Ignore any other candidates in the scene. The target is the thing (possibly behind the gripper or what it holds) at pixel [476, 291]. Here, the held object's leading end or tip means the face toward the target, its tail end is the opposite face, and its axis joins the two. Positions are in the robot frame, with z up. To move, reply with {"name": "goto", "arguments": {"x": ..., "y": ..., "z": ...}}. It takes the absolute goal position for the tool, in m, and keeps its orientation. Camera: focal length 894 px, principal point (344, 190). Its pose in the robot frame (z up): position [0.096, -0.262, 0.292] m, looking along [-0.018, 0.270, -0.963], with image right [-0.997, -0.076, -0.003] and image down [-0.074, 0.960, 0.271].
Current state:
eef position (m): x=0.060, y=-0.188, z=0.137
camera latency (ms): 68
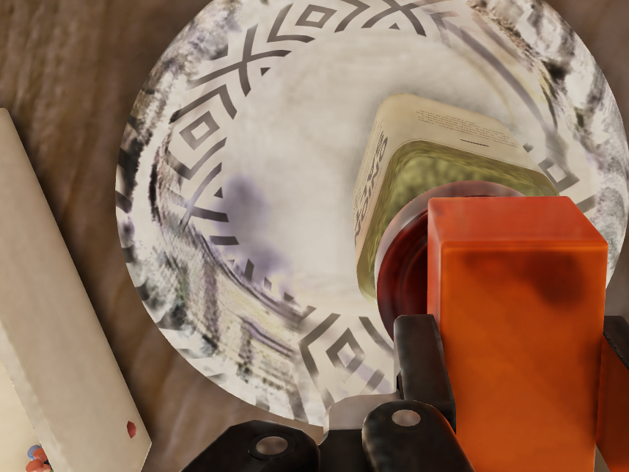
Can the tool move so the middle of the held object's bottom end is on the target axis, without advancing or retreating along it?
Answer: {"name": "goto", "arguments": {"x": 0.063, "y": -0.193, "z": 0.137}}
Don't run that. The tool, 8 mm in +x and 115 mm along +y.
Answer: {"name": "goto", "arguments": {"x": 0.068, "y": -0.073, "z": 0.137}}
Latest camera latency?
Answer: 68 ms
